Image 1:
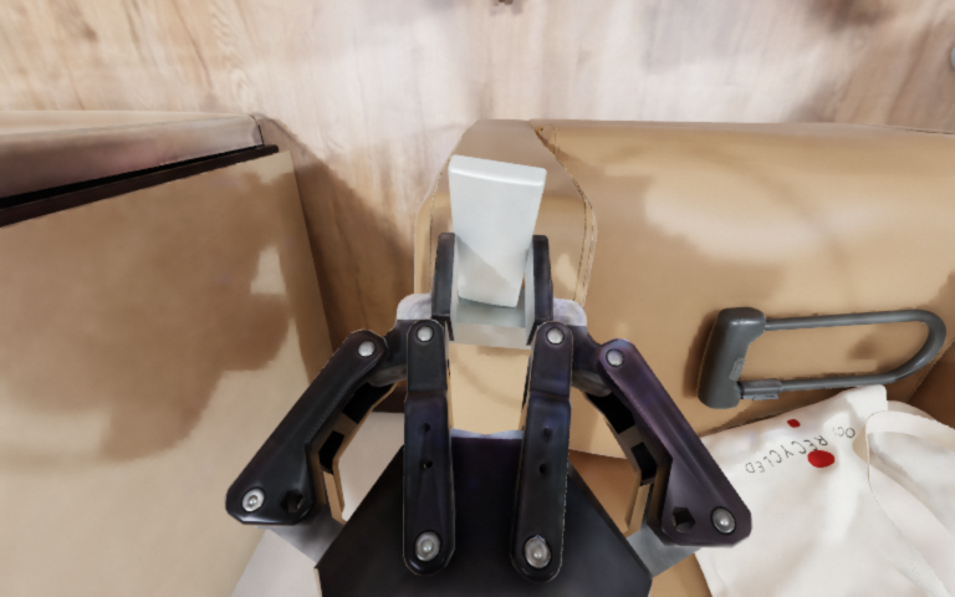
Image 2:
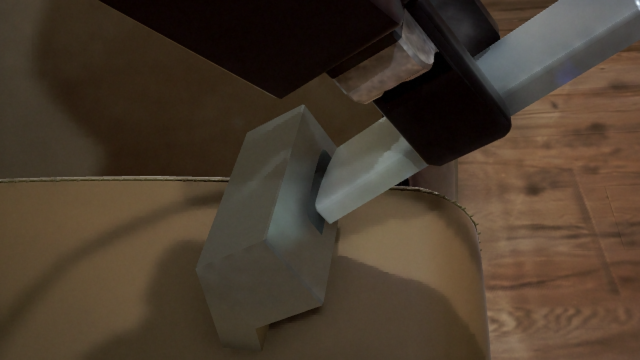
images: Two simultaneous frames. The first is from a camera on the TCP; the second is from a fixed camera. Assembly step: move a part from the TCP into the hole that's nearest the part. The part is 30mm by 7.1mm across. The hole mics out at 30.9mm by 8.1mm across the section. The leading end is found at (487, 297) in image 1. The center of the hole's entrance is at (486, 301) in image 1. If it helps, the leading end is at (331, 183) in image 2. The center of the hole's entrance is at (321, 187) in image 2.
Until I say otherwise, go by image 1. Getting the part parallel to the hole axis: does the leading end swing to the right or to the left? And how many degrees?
0 deg
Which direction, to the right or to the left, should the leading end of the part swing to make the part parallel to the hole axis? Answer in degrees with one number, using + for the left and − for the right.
0
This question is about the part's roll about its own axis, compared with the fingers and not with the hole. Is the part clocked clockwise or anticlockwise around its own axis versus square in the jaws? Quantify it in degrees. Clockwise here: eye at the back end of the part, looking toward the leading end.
clockwise, 9 deg
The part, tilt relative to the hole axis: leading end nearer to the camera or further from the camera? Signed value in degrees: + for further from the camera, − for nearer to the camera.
+9
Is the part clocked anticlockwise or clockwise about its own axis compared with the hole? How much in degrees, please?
clockwise, 6 deg
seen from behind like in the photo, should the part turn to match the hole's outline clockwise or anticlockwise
anticlockwise
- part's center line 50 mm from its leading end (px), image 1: (491, 242)
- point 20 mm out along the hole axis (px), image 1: (487, 277)
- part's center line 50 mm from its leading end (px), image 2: (483, 86)
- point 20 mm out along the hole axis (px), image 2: (383, 160)
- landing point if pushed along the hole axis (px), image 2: (320, 187)
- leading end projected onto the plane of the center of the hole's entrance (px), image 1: (487, 301)
